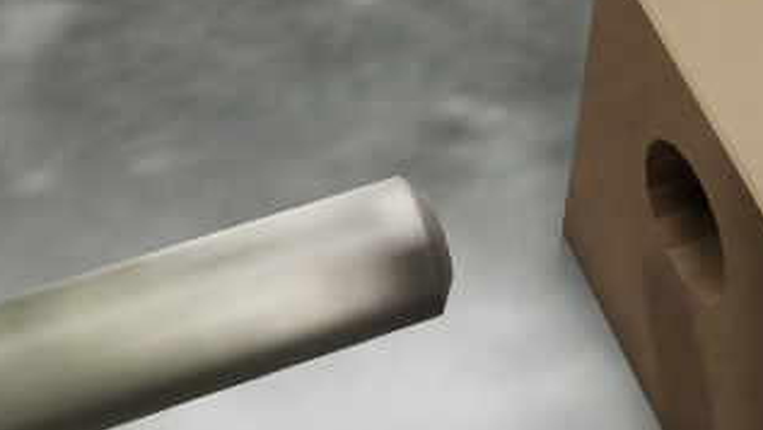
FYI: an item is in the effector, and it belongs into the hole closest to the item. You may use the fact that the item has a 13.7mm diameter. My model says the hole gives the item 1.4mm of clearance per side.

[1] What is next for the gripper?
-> Tilt the item's back end 3° closer to the camera, pivoting on its leading end. Shift the item 6 mm down in the image and 8 mm closer to the camera. Then guide it straight in.
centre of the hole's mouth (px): [684, 221]
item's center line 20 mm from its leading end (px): [232, 307]
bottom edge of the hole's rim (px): [713, 306]
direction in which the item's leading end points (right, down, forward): [0.91, -0.27, 0.31]
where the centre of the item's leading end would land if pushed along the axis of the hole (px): [639, 170]
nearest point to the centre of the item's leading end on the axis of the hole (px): [477, 297]
